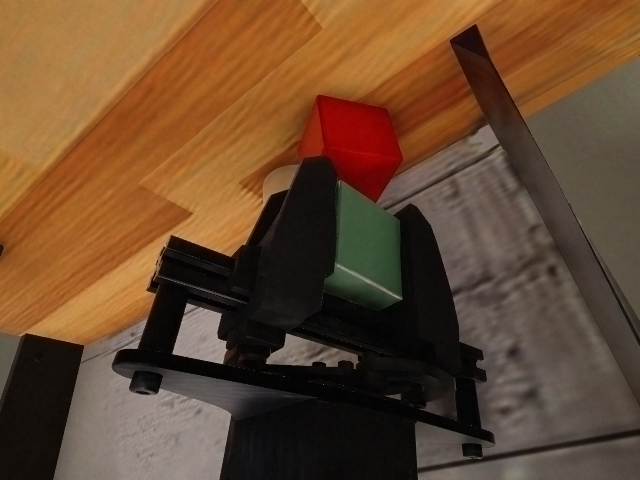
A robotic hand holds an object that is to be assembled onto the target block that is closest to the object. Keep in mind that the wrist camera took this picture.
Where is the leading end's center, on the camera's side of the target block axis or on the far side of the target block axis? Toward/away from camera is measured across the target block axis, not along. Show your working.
Leading end at (341,221), target block at (351,182)
Gap along the axis ≈ 22.6 mm
Pushed straight on, it lands at (332,171)
Its miss has a component of 14.3 px towards the camera
Scale that way ≈ 1.87 px/mm
Offset = 14.3 / 1.87 = 7.6 mm
Final answer: camera's side
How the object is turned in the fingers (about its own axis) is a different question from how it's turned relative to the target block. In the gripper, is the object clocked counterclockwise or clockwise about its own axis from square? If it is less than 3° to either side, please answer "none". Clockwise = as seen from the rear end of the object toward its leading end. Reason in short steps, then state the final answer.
Across its leading end, its midline runs from (307,200) to (371,240)
Square in the fingers, that would run from (303,204) to (376,237)
So it's rolled about 9° clockwise
Final answer: clockwise
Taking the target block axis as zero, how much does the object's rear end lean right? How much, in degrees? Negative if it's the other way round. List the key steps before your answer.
Leading end at (341,221)
20 mm back along its center line: (338,275)
If it were straight, that would be at (350,274)
The difference has a component of 11.9 px left
At about 3.35 px/mm, that's 11.9 / 3.35 = 3.6 mm
Its rear end leans asin(3.6 / 20) = 10° that way, so its leading end points right
Final answer: -10
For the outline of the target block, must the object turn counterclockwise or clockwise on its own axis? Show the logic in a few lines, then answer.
Across its leading end, its midline runs from (307,200) to (371,240)
Matched to the target block, that would run from (298,210) to (382,231)
So it's rolled about 24° clockwise
Final answer: counterclockwise
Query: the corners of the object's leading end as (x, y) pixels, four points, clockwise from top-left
(279,220), (340,178), (405,223), (342,254)
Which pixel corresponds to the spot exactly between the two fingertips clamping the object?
(351,202)
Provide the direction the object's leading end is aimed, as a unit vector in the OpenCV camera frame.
[0.07, -0.83, 0.56]
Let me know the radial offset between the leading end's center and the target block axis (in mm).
9.7 mm
